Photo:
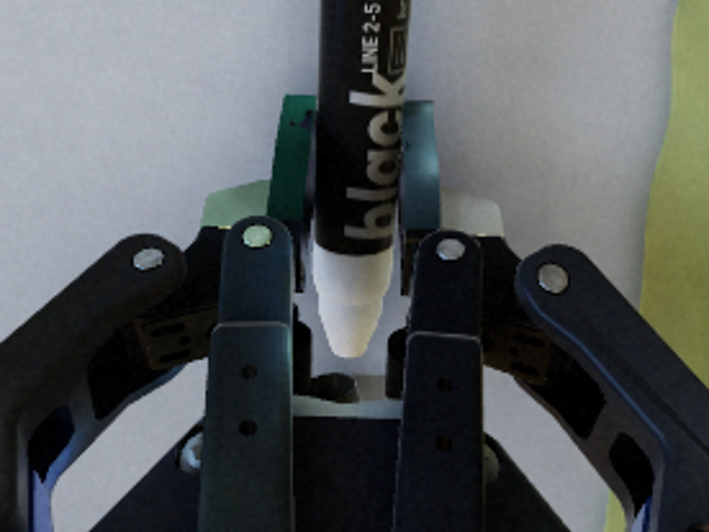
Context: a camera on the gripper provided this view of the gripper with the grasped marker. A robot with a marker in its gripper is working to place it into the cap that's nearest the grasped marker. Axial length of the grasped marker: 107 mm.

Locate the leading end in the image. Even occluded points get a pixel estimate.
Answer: (348, 348)

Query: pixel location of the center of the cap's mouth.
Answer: (323, 389)

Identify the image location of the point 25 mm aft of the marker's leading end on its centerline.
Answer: (352, 251)

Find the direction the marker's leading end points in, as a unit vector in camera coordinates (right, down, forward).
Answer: [-0.05, 0.95, 0.31]

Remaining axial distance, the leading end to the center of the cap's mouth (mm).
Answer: 12.5 mm

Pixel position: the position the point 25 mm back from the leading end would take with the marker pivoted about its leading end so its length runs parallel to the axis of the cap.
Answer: (325, 249)

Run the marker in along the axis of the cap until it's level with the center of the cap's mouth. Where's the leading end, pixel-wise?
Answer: (359, 396)

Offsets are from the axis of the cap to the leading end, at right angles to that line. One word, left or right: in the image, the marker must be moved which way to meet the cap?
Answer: left

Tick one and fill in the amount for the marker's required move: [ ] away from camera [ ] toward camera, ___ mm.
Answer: Away from camera, 7.6 mm

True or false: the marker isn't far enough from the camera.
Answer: True

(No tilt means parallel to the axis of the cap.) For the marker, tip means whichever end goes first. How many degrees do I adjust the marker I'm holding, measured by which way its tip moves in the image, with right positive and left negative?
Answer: 13.1°

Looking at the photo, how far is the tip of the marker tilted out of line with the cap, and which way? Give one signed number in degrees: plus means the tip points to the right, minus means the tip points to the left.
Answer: -13.1°

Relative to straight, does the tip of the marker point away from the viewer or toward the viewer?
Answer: away

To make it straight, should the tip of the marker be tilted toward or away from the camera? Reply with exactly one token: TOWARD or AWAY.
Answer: TOWARD
